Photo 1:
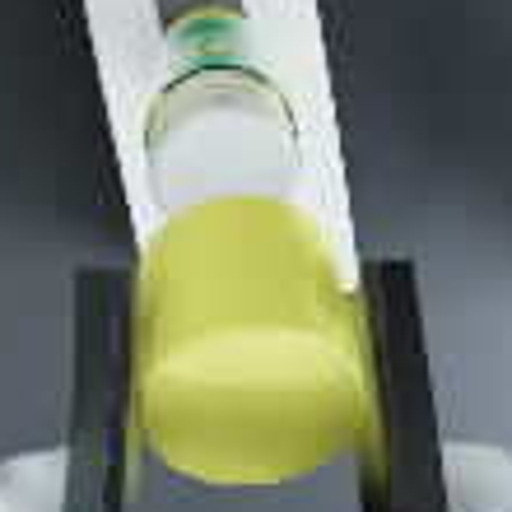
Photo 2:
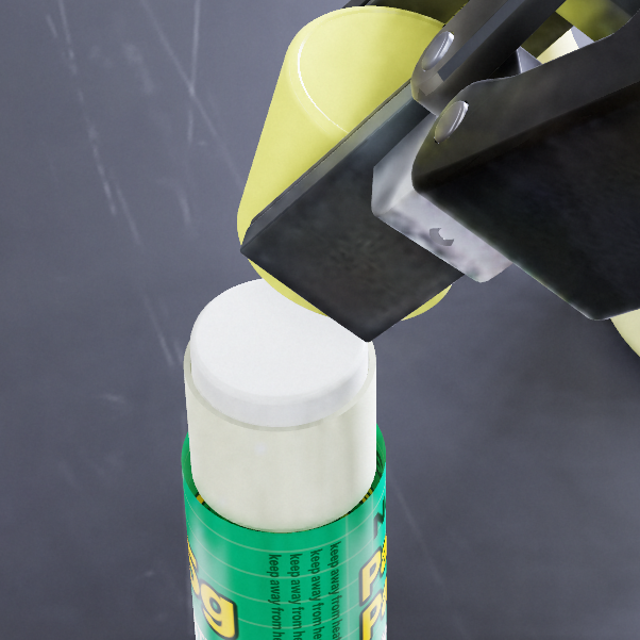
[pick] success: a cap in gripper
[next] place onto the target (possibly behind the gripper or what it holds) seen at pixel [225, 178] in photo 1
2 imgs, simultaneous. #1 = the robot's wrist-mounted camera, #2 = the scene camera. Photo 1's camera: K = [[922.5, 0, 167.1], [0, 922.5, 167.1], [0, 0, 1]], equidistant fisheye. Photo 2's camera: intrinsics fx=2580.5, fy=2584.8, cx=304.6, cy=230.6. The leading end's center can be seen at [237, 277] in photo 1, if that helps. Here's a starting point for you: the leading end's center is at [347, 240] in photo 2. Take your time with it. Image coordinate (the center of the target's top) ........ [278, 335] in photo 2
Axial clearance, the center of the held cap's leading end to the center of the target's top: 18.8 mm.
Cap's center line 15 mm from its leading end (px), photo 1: [244, 343]
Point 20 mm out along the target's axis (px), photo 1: [229, 220]
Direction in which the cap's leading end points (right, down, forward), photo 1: [0.00, -0.52, 0.85]
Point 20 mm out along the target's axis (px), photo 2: [274, 230]
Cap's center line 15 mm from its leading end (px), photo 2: [374, 160]
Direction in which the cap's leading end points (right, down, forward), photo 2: [-0.22, 0.69, 0.68]
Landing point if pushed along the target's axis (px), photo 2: [349, 339]
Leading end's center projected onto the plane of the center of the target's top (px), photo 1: [233, 232]
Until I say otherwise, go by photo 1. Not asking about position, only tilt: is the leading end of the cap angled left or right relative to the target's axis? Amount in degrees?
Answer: 0.1 degrees left
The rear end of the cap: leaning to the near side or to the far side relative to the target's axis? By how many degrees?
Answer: 14.4 degrees to the far side
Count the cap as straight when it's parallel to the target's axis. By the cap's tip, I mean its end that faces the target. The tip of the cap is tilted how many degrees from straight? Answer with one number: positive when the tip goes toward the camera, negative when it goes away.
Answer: +14.4°
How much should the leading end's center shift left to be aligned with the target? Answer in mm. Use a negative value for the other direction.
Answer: 0
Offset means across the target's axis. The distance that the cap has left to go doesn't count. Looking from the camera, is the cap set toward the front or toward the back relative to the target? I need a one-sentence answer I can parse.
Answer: It is set toward the back.
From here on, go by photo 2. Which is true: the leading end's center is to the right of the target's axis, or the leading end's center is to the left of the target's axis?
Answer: Right
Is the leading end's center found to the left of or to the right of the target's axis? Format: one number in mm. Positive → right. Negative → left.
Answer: 10
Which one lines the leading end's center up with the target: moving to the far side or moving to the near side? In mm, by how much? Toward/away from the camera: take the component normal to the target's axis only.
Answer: 1 mm to the far side
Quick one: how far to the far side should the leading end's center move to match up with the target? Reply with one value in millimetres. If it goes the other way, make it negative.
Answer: 1
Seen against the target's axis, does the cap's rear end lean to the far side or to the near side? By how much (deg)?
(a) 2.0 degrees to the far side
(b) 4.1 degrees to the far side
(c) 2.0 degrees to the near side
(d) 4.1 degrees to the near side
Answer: c
